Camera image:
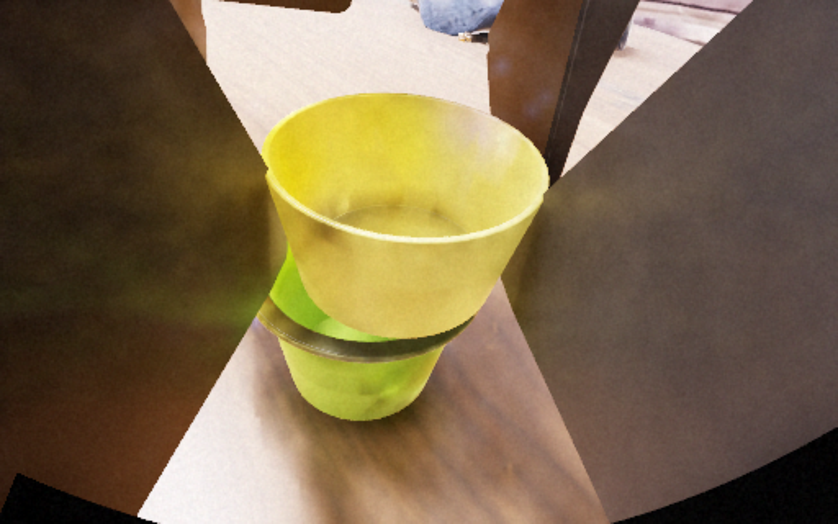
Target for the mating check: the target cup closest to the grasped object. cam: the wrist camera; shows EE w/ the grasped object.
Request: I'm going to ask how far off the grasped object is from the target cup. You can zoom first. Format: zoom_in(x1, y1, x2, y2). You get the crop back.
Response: zoom_in(60, 0, 520, 460)
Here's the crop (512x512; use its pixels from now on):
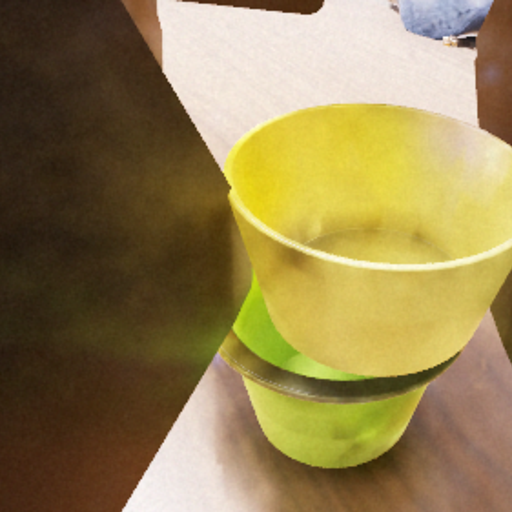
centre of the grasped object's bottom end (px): [375, 292]
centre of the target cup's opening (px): [342, 293]
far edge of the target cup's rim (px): [350, 233]
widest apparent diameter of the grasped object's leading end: 216 px
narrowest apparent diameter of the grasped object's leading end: 148 px
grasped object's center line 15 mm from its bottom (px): [381, 232]
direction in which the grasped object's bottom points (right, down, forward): [-0.10, 0.73, 0.67]
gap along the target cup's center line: 5 mm
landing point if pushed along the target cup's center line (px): [373, 311]
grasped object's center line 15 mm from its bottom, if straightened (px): [382, 229]

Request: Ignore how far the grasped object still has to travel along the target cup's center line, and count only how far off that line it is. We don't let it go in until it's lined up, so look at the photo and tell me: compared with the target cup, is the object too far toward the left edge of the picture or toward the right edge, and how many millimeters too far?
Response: Toward the right edge, 7 mm

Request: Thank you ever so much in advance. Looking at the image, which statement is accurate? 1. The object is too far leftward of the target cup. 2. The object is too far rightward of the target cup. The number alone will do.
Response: 2

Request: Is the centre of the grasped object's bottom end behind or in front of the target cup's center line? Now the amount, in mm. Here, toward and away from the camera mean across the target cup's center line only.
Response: 5 mm in front

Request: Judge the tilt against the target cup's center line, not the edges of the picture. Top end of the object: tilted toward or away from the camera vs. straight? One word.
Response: toward

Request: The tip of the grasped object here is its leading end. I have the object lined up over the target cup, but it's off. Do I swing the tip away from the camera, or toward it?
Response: Toward the camera.

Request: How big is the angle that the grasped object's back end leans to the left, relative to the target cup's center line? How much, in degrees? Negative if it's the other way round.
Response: 1
